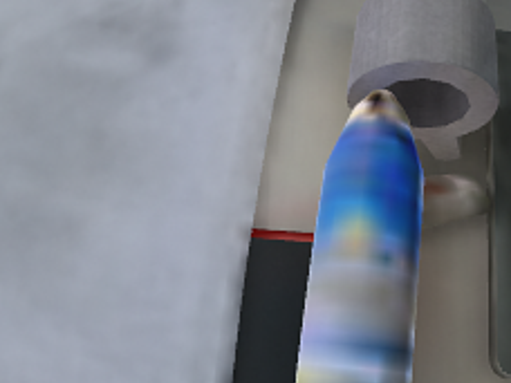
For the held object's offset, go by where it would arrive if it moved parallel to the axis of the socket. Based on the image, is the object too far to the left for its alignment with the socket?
Yes

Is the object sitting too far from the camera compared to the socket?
No

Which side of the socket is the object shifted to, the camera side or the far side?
The camera side, 4.8 mm.
